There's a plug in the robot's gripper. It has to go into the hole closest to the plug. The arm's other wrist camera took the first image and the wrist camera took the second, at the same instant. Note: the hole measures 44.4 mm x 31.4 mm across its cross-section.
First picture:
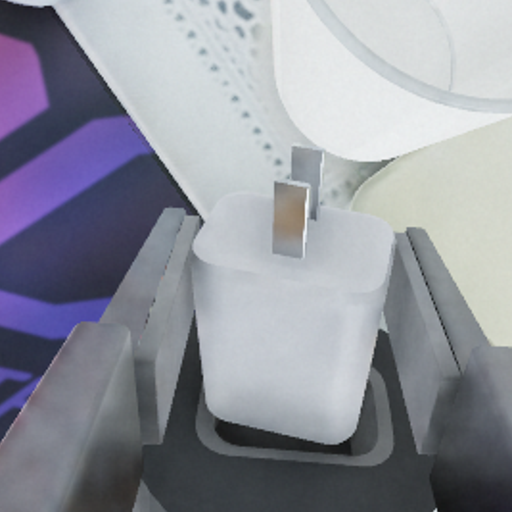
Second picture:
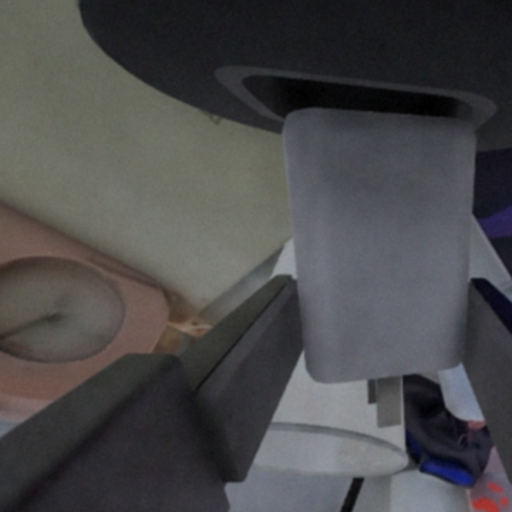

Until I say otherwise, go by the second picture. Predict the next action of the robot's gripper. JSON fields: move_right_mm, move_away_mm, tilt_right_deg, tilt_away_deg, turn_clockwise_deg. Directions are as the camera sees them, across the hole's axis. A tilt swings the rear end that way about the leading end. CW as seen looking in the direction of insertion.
{"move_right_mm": -3.3, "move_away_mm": 0.7, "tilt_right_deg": -6, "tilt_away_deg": 5, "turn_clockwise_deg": -13}

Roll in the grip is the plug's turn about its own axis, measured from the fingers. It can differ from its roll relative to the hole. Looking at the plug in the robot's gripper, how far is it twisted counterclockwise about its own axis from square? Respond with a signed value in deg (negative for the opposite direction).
-13.6
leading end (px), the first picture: (287, 395)
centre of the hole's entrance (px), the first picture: (297, 402)
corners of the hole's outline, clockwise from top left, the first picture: (221, 352), (370, 368), (382, 458), (208, 443)
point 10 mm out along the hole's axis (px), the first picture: (303, 377)
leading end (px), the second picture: (376, 130)
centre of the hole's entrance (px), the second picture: (362, 112)
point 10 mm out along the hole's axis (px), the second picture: (359, 163)
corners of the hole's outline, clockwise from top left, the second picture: (224, 70), (484, 100), (448, 139), (281, 120)
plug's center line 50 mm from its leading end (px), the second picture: (382, 345)
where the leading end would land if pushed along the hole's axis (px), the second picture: (377, 113)
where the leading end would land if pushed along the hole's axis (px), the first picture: (285, 402)
